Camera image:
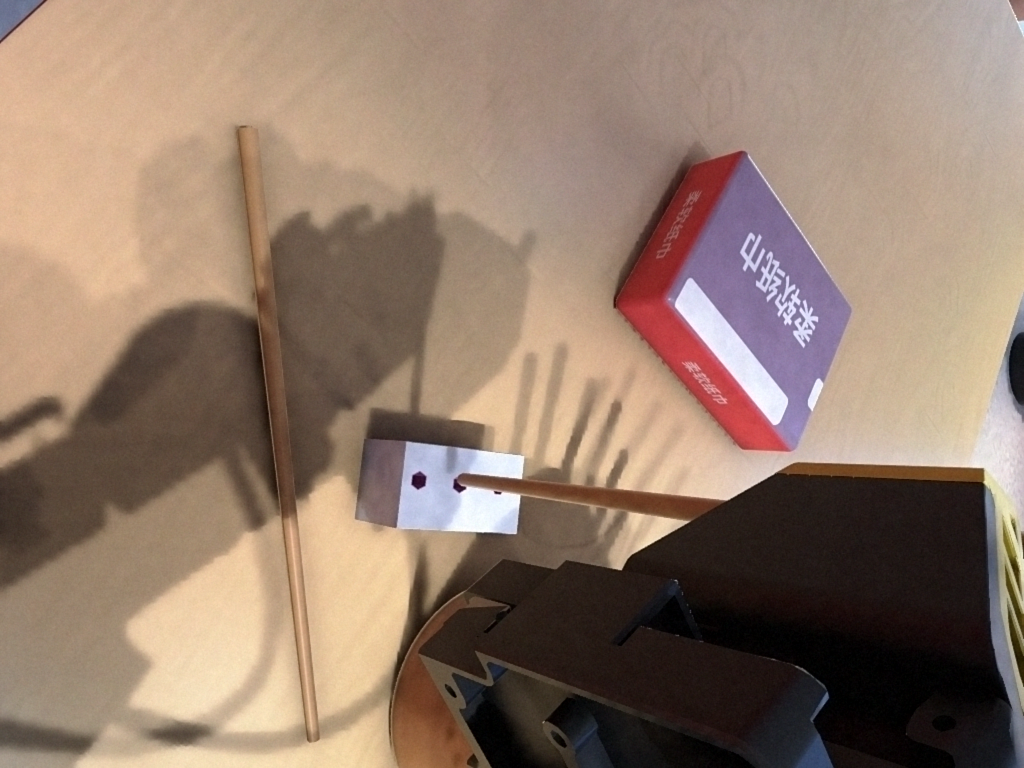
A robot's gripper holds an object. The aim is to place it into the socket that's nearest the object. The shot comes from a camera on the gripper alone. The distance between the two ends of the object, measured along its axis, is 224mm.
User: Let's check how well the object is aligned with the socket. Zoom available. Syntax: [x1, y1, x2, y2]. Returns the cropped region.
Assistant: [400, 410, 510, 520]
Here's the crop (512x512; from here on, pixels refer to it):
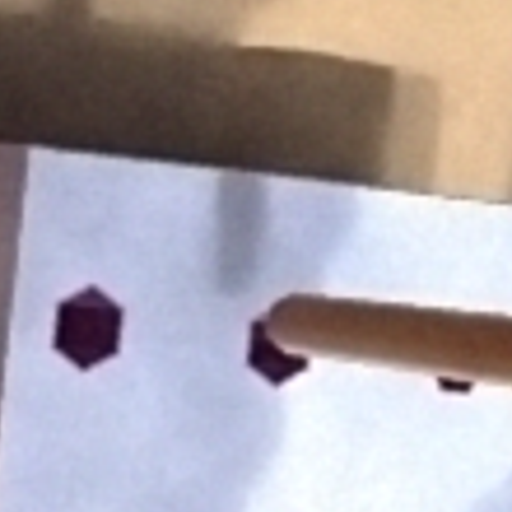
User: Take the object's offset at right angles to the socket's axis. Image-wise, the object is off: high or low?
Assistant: High
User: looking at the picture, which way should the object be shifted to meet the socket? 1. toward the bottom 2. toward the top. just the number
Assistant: 1
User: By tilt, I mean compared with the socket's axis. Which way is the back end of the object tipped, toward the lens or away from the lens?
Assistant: Toward the lens
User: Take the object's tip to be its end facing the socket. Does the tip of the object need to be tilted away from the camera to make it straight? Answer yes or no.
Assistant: no
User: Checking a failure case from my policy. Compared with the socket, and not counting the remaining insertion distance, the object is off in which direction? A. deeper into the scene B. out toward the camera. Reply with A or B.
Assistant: B
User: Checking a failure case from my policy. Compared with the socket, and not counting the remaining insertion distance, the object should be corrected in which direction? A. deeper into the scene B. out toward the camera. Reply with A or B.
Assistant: A
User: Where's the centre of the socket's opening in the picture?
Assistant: [279, 345]
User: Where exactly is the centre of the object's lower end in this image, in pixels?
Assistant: [290, 322]
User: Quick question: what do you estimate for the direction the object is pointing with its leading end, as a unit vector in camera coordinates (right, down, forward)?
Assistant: [-0.56, 0.03, 0.83]
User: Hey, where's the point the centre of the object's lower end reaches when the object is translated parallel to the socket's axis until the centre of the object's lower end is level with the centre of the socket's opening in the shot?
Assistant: [223, 315]
